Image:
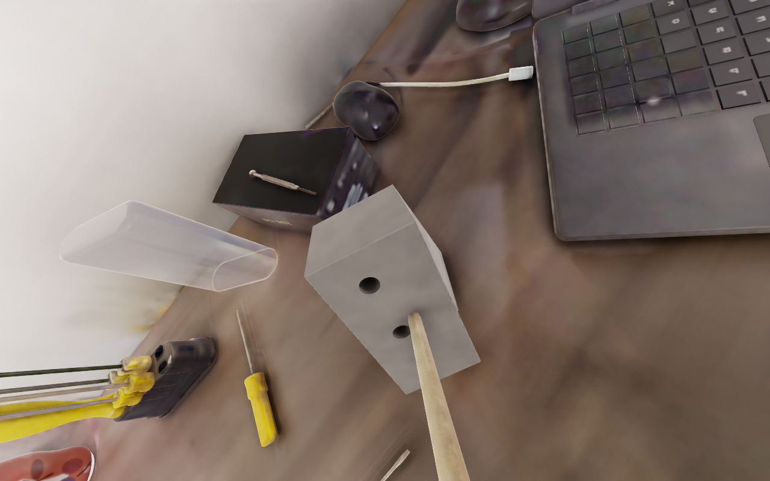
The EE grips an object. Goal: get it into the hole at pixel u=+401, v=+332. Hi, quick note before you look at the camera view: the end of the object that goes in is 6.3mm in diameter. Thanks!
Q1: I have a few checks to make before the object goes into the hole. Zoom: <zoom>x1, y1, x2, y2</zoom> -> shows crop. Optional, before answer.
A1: <zoom>340, 250, 460, 370</zoom>
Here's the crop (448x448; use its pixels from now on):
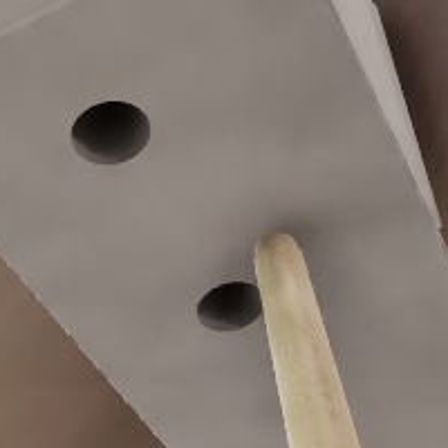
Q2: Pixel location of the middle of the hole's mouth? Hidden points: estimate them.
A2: (231, 307)
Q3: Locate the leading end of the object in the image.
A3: (274, 242)
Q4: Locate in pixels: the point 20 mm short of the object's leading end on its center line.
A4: (311, 396)
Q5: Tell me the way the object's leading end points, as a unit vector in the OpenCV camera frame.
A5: [-0.09, -0.50, 0.86]
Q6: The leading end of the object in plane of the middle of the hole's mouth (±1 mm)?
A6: Yes
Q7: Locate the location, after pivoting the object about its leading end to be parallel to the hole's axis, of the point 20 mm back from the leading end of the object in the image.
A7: (326, 394)
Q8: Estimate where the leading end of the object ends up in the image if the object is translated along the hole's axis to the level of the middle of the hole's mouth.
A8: (273, 239)
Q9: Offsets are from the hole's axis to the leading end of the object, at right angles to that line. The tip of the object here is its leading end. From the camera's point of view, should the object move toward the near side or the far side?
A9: Toward the far side.
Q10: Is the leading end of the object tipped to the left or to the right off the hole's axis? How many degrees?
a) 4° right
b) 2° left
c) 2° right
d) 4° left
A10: a
